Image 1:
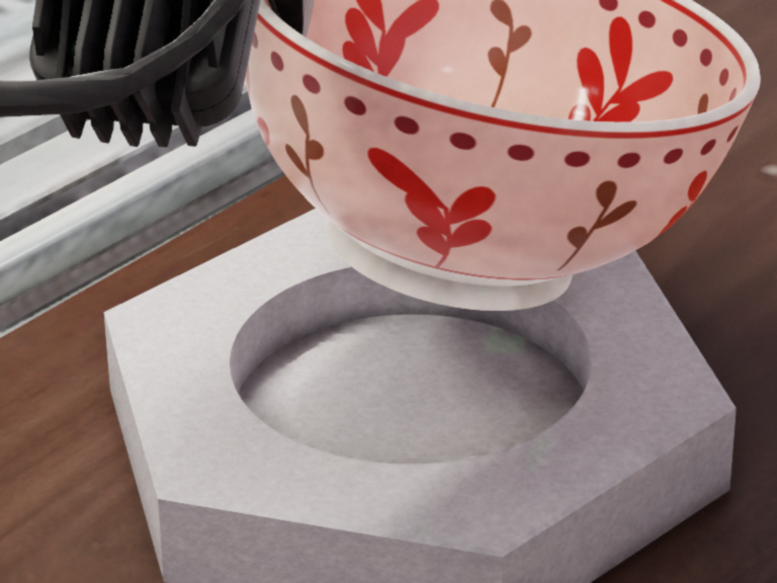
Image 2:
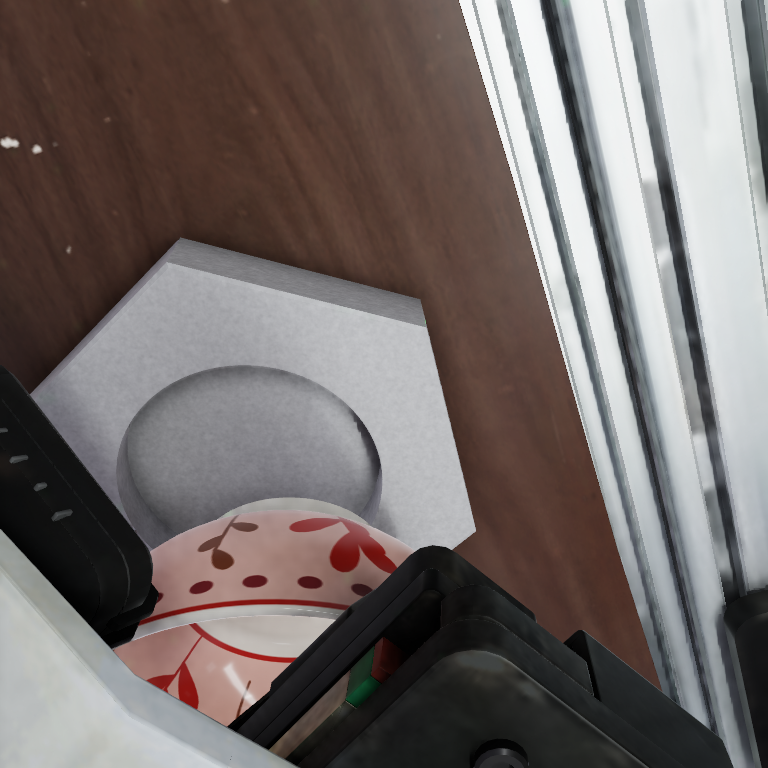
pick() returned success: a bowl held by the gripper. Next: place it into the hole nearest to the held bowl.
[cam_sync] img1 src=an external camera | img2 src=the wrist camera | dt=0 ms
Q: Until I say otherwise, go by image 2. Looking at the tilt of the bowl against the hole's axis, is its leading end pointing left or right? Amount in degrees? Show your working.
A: Leading end at (292, 561)
30 mm back along its center line: (287, 651)
If it were straight, that would be at (286, 634)
The difference has a component of 3.0 px right
At about 3.78 px/mm, that's 3.0 / 3.78 = 0.8 mm
Its rear end leans asin(0.8 / 30) = 2° that way, so its leading end points left
Final answer: left, 2°
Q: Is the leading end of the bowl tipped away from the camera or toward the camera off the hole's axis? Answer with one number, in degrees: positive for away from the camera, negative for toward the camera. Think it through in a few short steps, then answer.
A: Leading end at (292, 561)
30 mm back along its center line: (287, 651)
If it were straight, that would be at (286, 634)
The difference has a component of 19.1 px away from the camera
At about 2.85 px/mm, that's 19.1 / 2.85 = 6.7 mm
Its rear end leans asin(6.7 / 30) = 13° that way, so its leading end points toward the camera
Final answer: -13
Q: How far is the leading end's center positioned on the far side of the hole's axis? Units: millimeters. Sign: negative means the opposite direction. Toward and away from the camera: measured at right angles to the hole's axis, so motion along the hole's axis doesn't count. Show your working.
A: Image 2: leading end at (292, 561), hole at (250, 484)
Image 1: leading end at (449, 250), hole at (410, 356)
Let g be the gap along the axis, d the offset away from image 2's camera, and s the offset to the right in image 2
s ≈ 15.1 mm
In image 2 it looks 20.5 mm out along the axis: 0.56 g + 0.83 d - 0.04 s = 20.5
In image 1 it looks 23.5 mm out along the axis: 0.83 g + 0.2 d + 0.52 s = 23.5
Solving: g = 15.2 mm, d = 15.2 mm
Final answer: +15.2
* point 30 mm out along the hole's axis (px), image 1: (409, 239)
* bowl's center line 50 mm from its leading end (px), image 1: (496, 43)
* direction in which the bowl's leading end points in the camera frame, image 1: [-0.19, 0.88, 0.44]
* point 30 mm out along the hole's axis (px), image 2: (240, 546)
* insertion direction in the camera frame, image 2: [-0.04, -0.45, 0.89]
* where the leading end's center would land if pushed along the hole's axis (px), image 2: (295, 530)
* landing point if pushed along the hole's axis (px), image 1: (449, 307)
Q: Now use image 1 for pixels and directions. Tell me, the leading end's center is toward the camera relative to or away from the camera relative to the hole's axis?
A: away
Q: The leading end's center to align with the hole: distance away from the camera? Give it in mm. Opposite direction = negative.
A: -19.8
